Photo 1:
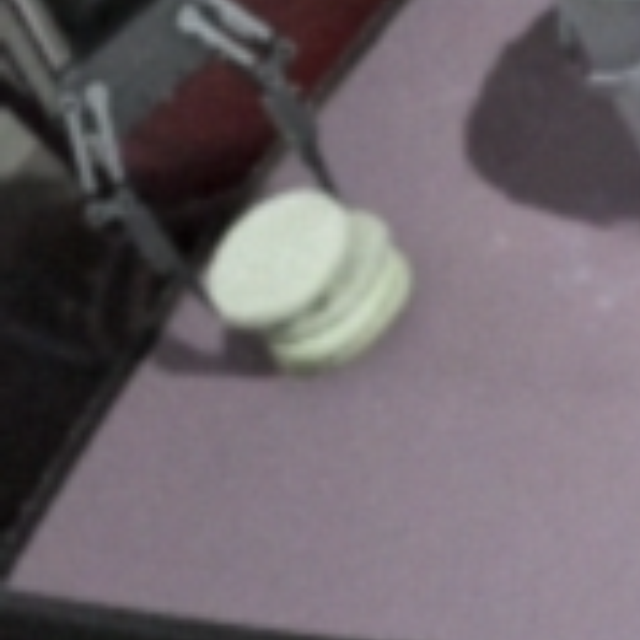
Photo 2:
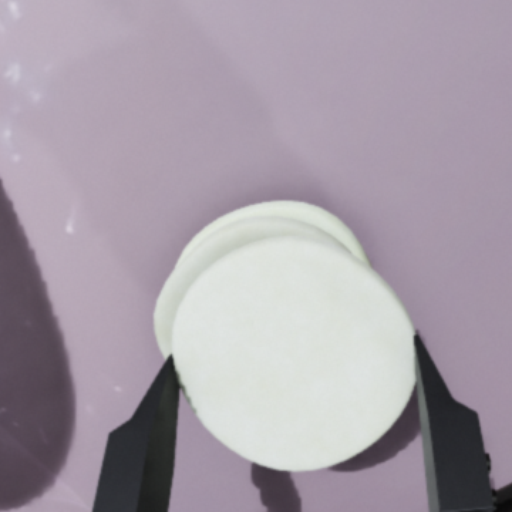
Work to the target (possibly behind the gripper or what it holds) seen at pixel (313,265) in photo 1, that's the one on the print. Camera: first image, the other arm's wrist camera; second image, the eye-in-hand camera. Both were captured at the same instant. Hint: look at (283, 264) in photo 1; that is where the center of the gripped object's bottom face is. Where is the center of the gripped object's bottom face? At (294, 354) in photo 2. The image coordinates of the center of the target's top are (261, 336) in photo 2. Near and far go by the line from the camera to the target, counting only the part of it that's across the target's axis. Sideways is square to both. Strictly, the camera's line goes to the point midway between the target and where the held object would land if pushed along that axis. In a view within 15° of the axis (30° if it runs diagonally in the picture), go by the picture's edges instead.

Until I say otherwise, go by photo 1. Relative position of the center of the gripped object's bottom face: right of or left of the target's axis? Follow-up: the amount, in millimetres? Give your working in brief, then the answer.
Leading end at (283, 264), target at (313, 265)
Gap along the axis ≈ 8.6 mm
Pushed straight on, it lands at (292, 279)
Its miss has a component of 25.1 px left
Scale that way ≈ 2.17 px/mm
Offset = 25.1 / 2.17 = 11.6 mm
Answer: left, 11.6 mm

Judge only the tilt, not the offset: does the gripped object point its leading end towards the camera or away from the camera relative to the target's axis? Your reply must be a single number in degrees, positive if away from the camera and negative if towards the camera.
9
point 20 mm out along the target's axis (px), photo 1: (291, 231)
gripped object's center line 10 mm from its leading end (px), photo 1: (272, 249)
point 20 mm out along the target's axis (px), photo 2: (251, 366)
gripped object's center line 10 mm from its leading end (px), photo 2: (291, 366)
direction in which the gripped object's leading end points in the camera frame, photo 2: [0.14, -0.32, 0.94]
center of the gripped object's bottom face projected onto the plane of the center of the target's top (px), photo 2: (297, 342)

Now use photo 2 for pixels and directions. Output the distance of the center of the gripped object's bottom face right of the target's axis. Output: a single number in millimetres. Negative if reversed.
11.6

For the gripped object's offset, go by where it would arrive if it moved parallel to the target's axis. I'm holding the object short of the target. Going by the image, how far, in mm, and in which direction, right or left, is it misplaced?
11.6 mm, right
